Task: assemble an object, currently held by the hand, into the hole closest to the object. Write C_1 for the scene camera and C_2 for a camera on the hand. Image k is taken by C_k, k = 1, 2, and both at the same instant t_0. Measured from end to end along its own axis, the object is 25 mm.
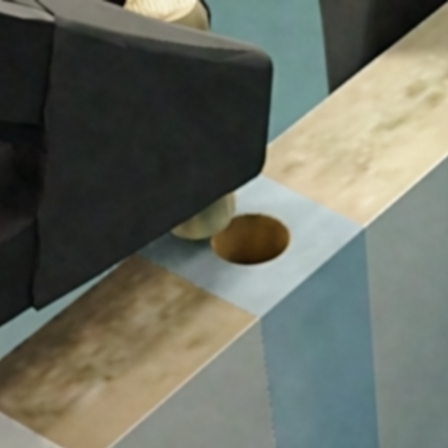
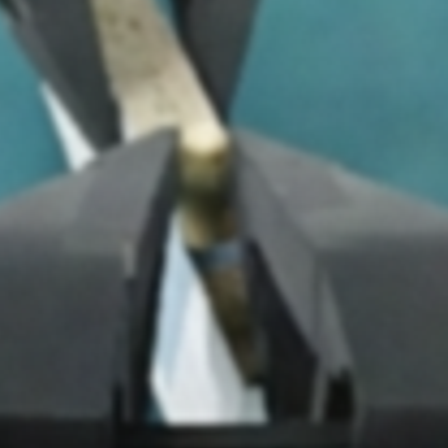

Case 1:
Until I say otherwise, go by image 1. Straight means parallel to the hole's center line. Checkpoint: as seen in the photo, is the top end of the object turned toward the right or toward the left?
left
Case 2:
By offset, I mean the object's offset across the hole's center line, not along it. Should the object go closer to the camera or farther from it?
Closer
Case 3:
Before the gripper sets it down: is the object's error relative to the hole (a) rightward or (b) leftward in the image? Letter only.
b
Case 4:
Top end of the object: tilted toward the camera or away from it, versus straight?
Away
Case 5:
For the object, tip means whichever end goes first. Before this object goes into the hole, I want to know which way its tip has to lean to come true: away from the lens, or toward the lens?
Away from the lens
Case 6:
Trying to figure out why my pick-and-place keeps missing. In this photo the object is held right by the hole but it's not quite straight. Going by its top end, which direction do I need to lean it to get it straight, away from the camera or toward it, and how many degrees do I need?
Toward the camera, 3°
